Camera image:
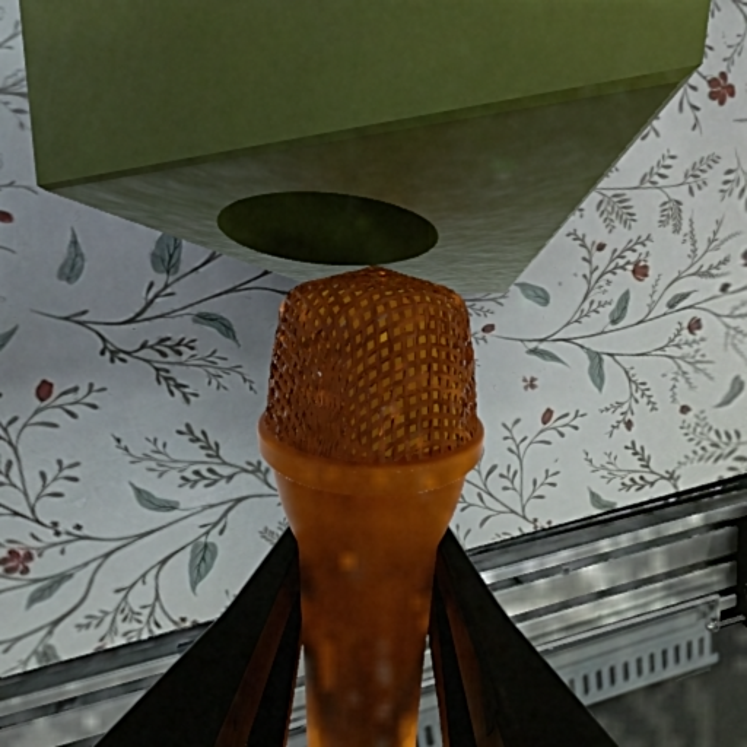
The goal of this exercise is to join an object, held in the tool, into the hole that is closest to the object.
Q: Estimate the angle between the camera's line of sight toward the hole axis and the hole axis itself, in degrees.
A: 73
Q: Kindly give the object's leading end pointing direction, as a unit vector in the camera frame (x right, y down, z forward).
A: [0.03, -0.97, -0.22]
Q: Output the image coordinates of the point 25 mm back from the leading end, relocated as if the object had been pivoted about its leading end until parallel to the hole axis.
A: (372,383)
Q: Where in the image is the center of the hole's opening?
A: (333,241)
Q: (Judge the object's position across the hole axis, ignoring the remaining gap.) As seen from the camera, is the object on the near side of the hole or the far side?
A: near
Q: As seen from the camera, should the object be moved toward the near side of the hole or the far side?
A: far
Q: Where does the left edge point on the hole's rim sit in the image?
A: (225,235)
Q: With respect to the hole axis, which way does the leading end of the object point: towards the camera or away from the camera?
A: Towards
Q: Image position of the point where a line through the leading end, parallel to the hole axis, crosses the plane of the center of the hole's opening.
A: (376,225)
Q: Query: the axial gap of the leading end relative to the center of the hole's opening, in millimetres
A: 7.9
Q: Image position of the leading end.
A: (375,265)
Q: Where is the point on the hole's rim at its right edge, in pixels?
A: (434,246)
